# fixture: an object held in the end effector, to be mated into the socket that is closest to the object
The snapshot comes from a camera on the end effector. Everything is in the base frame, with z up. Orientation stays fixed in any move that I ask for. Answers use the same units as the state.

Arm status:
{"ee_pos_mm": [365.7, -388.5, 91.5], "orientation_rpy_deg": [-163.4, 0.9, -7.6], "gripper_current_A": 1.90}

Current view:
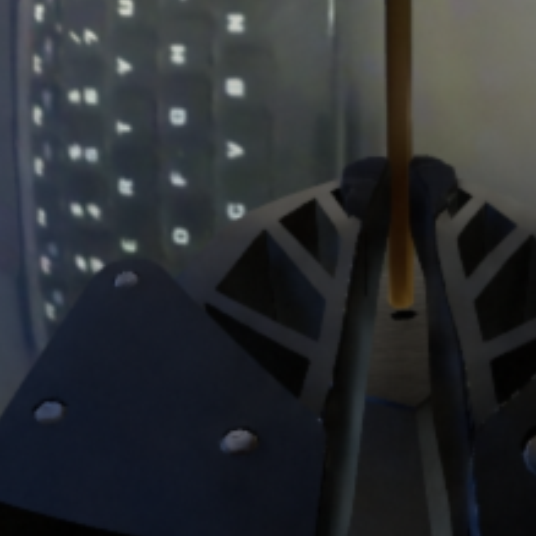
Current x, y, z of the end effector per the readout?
[365.7, -388.5, 91.5]

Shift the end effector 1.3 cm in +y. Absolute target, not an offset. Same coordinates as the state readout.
[365.7, -375.5, 91.5]
